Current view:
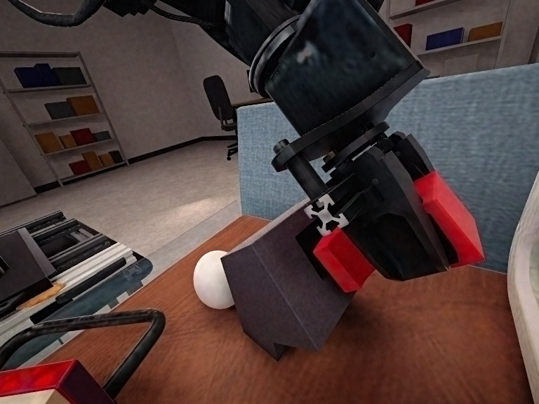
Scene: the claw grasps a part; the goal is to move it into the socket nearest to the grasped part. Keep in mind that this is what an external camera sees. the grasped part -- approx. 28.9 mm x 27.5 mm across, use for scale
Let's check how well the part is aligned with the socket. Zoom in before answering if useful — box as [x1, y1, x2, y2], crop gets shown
[260, 154, 510, 404]
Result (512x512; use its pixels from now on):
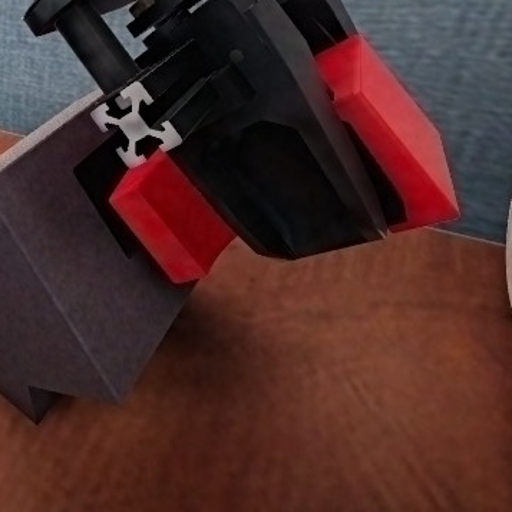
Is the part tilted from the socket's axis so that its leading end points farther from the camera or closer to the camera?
closer
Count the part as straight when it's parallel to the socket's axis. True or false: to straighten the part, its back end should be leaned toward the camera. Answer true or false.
true
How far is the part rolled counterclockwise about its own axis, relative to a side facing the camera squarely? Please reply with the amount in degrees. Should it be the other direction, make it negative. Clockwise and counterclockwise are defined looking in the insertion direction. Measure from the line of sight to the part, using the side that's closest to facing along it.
26
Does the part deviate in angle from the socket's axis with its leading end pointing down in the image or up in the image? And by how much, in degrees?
6° down
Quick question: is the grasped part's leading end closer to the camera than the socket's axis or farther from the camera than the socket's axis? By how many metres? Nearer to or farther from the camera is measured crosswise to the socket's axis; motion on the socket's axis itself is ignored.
0.0024 m farther
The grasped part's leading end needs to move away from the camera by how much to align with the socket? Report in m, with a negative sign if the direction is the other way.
-0.0024
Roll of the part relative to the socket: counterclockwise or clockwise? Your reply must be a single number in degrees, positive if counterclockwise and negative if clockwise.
6
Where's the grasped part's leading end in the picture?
(158, 208)
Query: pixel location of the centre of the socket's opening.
(128, 185)
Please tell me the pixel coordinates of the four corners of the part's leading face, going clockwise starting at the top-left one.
(144, 143), (202, 214), (174, 285), (106, 201)
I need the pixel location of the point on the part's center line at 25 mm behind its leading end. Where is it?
(239, 177)
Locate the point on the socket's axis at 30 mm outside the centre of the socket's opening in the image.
(219, 159)
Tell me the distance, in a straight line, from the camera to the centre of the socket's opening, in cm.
13.9 cm
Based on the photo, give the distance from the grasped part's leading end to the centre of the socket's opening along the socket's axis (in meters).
0.0057
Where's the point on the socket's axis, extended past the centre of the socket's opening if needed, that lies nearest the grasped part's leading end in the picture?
(143, 181)
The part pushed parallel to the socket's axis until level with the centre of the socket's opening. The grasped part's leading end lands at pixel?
(143, 211)
